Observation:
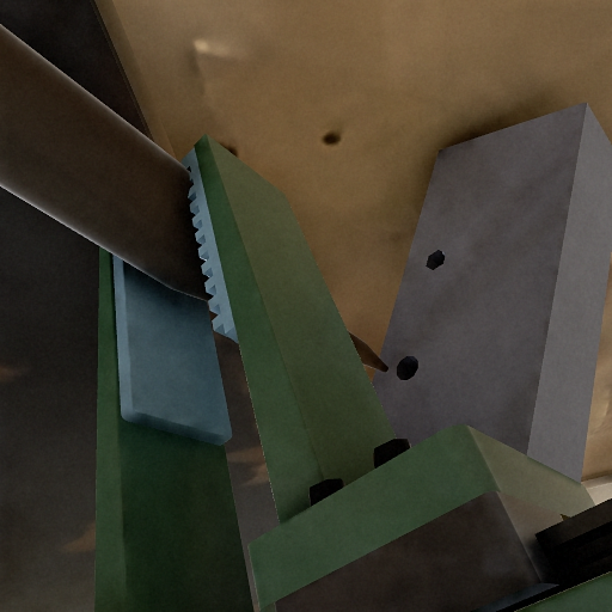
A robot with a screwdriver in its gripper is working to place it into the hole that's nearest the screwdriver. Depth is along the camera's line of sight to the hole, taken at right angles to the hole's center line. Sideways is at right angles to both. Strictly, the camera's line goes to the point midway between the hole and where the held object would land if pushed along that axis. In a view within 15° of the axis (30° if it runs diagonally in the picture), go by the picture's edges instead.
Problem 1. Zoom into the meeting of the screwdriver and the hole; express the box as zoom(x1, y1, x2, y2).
zoom(310, 320, 430, 440)
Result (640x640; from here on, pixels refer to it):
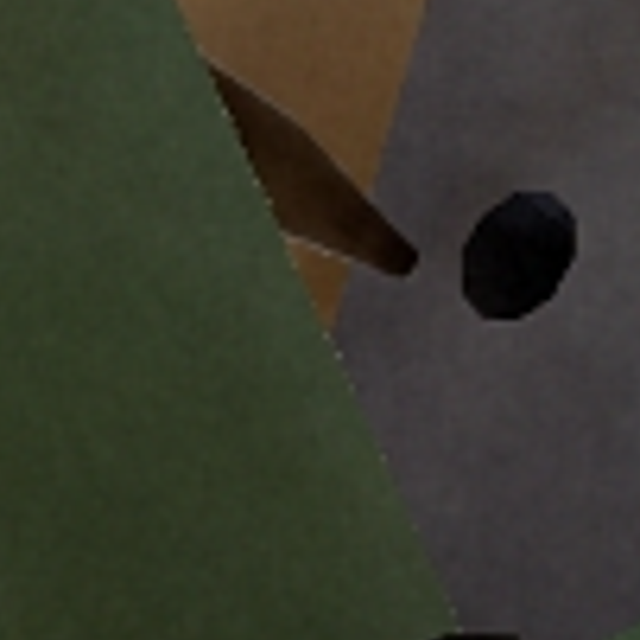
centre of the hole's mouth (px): (516, 255)
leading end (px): (402, 261)
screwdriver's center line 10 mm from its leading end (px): (285, 181)
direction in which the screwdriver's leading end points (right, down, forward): [0.67, 0.47, 0.57]
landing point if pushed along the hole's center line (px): (416, 270)
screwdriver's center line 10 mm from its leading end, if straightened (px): (284, 180)
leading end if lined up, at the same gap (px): (503, 245)

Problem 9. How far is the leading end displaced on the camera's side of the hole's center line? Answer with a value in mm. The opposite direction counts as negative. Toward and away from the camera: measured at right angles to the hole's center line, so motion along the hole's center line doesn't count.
-5.3

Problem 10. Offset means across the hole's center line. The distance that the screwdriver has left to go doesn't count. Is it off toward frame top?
No

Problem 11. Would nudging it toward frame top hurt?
No
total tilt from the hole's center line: 1°
